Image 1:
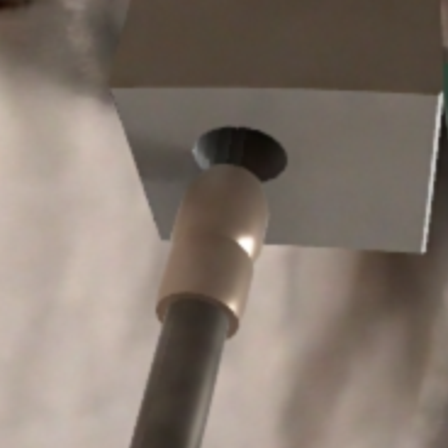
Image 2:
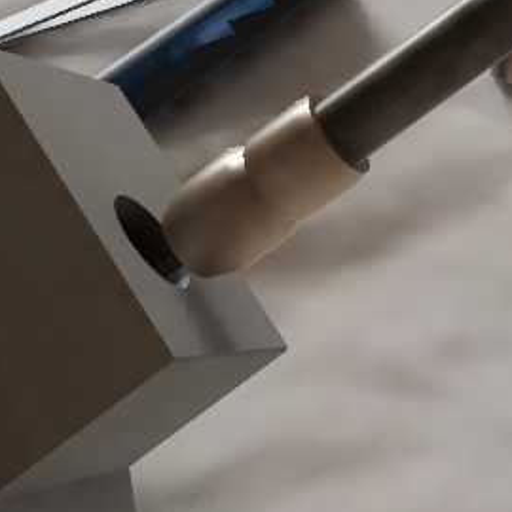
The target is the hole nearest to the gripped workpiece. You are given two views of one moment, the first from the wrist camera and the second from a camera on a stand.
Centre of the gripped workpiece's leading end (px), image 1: (231, 182)
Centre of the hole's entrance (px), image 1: (240, 156)
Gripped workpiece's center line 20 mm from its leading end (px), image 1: (205, 285)
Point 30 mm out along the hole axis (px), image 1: (213, 337)
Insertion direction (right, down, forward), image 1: [0.13, -0.93, 0.34]
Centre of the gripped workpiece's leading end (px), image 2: (182, 249)
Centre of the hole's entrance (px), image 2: (152, 241)
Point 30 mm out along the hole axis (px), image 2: (345, 94)
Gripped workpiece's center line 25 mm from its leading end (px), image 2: (335, 136)
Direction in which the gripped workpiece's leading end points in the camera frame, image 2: [-0.78, 0.57, 0.27]
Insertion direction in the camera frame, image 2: [-0.79, 0.60, 0.13]
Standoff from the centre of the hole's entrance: 1.0 mm
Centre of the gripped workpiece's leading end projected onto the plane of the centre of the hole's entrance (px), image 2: (176, 254)
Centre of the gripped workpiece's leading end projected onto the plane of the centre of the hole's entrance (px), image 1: (232, 177)
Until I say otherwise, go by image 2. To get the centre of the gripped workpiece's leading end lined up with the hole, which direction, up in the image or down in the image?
Up
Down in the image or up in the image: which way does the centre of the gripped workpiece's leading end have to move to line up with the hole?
Up
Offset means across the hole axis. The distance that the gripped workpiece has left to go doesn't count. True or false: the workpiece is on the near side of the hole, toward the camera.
False
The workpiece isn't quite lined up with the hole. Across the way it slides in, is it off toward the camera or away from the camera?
away
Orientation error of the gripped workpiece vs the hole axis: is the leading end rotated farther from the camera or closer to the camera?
Farther
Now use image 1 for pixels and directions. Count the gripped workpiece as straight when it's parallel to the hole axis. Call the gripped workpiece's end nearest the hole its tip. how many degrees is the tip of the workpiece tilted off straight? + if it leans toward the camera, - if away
-7°
